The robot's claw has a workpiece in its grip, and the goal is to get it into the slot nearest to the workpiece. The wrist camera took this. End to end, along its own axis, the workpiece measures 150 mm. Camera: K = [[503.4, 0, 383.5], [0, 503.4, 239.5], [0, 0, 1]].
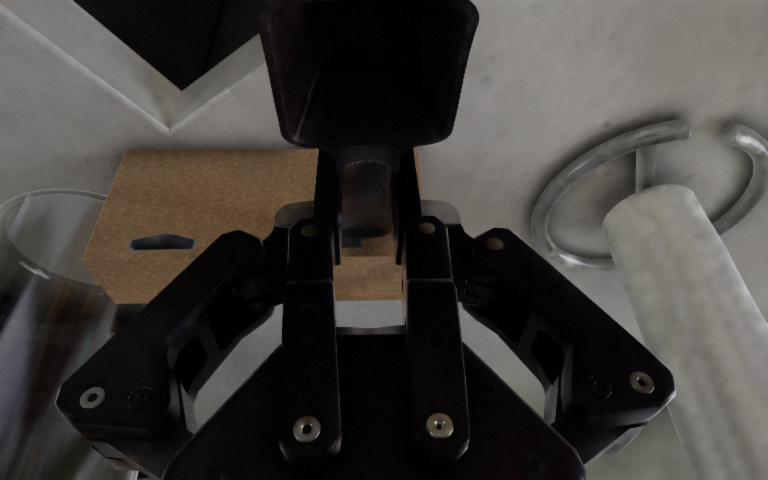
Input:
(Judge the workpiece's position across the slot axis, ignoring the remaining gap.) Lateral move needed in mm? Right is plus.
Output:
-15.1 mm
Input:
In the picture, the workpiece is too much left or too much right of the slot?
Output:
Too much right
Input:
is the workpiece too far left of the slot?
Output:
no
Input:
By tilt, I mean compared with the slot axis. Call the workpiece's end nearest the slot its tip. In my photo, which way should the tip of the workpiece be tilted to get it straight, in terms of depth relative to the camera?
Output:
Toward the camera
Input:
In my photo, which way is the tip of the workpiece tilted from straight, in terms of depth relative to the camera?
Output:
Away from the camera
